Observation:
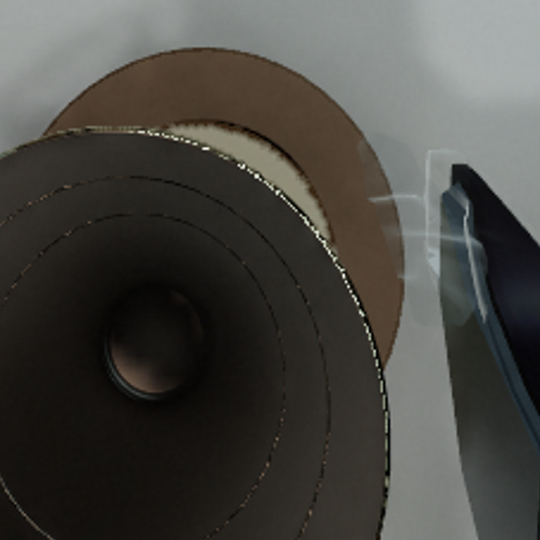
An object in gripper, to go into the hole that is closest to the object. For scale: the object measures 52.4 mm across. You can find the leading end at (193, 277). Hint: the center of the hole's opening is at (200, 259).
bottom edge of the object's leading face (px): (190, 449)
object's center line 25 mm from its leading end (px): (184, 292)
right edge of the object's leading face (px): (340, 277)
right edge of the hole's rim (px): (333, 259)
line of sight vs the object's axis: 6°
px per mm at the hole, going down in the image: 5.5
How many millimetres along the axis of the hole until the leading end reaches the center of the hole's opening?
Unclear when looking along the axis: about 7 to 34 mm. A side view would help.
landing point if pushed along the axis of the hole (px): (202, 263)
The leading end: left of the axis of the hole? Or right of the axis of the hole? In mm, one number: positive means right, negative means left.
+0.3
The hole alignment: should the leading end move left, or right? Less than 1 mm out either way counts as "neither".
neither
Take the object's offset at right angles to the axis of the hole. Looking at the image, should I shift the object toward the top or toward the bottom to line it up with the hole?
Shift it toward the top of the image.
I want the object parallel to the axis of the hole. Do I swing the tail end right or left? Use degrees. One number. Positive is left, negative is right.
+1
